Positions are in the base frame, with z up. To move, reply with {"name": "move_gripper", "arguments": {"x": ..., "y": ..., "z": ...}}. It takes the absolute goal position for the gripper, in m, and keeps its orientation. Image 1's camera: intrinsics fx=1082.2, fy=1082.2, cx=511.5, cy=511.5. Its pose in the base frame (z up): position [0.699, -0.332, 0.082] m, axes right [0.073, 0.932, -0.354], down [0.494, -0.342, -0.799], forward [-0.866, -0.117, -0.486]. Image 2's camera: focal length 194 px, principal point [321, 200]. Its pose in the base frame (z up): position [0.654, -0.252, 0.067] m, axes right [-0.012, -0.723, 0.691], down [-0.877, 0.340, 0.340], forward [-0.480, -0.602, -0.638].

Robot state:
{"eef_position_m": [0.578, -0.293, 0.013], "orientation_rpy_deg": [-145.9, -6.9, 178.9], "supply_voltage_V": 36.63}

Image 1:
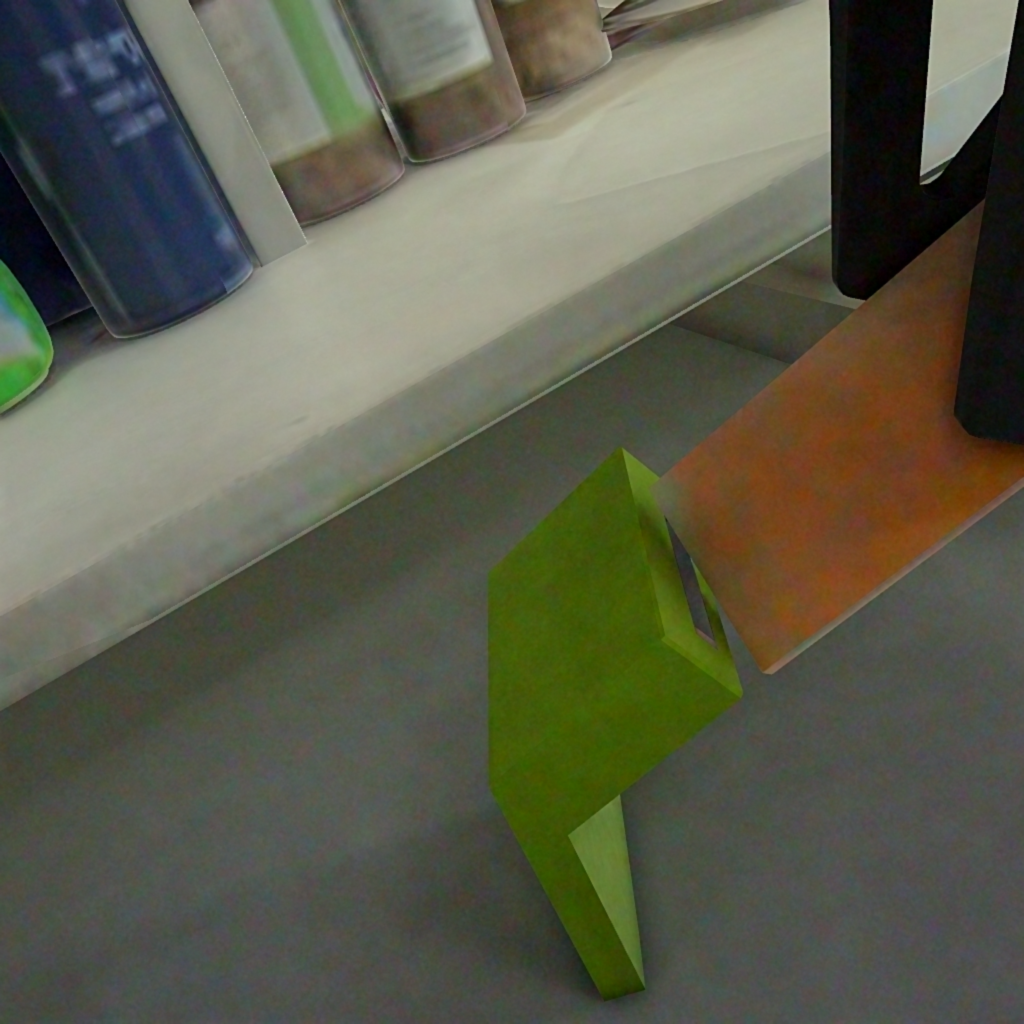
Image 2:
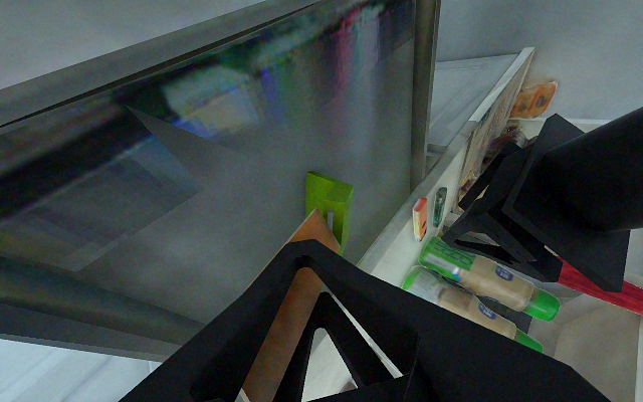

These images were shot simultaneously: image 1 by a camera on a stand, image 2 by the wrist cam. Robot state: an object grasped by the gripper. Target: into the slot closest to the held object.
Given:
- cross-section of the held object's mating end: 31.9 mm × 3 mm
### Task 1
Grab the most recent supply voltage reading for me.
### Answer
36.63 V
